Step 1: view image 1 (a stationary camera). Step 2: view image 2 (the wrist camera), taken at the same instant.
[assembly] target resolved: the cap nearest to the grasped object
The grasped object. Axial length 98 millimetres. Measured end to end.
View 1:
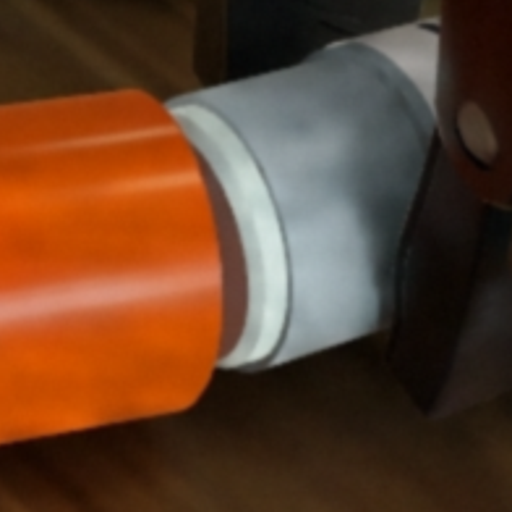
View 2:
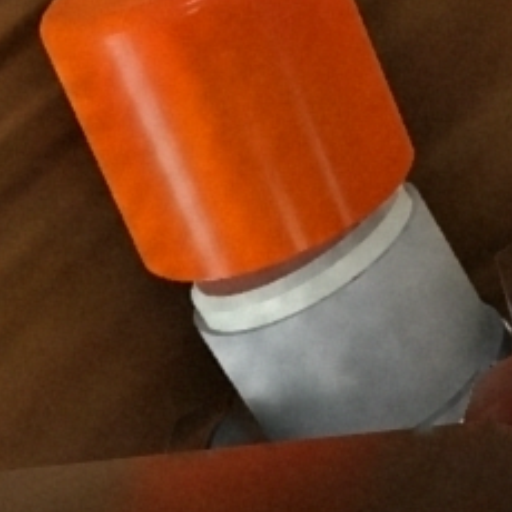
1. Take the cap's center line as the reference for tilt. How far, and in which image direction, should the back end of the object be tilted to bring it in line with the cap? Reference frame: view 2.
8° to the left

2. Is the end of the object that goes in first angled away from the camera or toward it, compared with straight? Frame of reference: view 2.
away

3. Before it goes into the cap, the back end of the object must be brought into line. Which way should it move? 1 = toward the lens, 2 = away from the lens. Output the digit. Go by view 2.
2
